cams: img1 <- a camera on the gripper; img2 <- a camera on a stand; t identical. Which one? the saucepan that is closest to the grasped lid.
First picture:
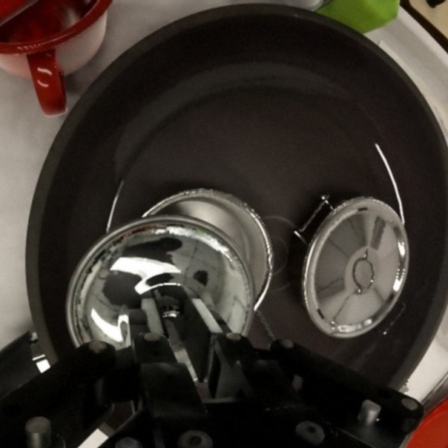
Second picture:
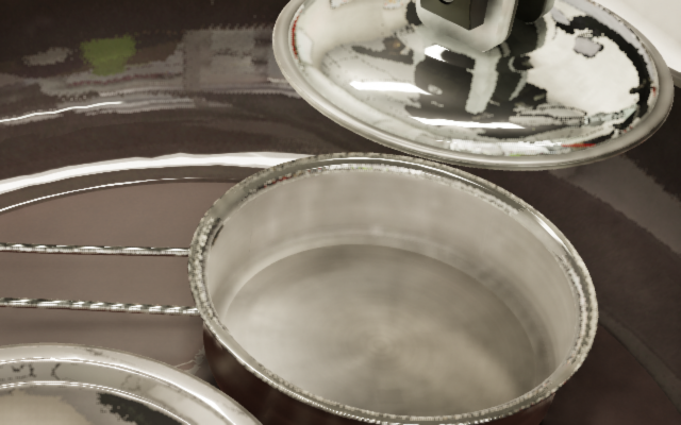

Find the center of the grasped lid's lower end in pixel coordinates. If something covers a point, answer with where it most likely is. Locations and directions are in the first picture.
[163, 309]
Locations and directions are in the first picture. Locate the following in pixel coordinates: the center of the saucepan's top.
[200, 270]
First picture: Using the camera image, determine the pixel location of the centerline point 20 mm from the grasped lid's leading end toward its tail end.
[171, 328]
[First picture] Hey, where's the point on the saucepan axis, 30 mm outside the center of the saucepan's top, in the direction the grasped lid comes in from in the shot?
[215, 286]
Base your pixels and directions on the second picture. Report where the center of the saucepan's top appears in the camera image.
[394, 272]
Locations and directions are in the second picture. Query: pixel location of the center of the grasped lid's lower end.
[472, 60]
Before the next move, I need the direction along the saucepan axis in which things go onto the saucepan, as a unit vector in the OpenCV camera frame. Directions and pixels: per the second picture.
[-0.12, 0.78, 0.61]
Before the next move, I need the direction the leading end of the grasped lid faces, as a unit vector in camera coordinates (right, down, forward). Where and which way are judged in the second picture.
[-0.10, 0.80, 0.59]
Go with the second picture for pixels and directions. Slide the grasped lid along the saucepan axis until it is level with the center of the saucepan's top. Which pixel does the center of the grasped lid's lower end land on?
[440, 205]
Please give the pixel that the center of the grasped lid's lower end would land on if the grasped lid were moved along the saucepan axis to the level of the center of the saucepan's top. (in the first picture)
[151, 282]
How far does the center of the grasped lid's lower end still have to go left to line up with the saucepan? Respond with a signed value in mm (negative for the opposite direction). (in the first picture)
-30
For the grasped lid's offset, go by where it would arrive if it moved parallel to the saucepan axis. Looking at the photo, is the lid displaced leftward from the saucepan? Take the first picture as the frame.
Yes
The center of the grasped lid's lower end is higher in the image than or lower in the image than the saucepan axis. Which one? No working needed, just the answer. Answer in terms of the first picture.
Lower
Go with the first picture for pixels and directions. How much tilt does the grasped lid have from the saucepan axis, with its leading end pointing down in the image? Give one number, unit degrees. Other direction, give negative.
-2
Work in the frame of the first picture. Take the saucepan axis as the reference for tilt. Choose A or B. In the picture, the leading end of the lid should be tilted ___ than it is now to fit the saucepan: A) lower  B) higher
A
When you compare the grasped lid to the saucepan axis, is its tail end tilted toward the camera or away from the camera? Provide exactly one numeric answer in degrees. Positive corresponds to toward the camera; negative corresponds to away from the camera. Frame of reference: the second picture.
-1
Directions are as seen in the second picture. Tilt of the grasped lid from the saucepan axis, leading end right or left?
Right
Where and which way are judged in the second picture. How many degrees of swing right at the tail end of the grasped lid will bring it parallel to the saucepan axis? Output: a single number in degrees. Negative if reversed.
2
